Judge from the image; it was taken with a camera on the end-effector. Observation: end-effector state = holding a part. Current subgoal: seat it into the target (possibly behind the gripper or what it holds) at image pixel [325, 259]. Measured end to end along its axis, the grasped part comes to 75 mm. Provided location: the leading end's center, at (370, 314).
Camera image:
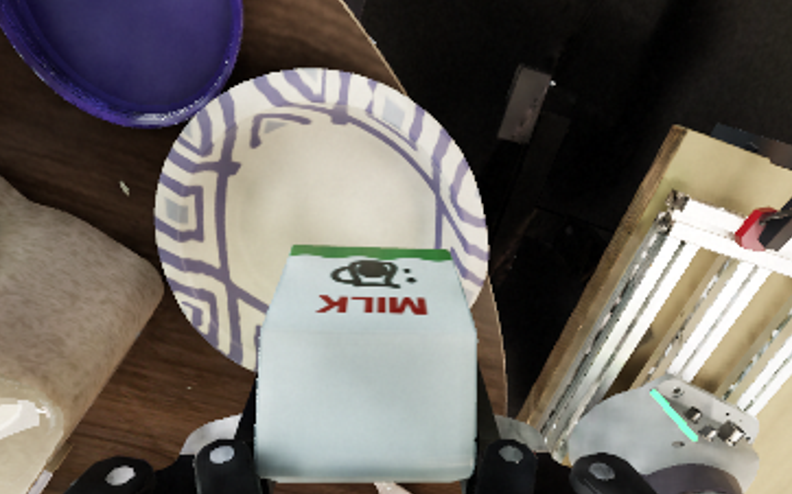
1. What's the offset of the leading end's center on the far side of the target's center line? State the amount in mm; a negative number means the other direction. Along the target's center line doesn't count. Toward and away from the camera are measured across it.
-11.0
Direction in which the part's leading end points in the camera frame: [-0.05, -0.58, 0.81]

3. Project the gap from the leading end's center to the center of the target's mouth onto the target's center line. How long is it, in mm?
Hard to tell at this size: about 66 to 92 mm. A closer look would settle it.
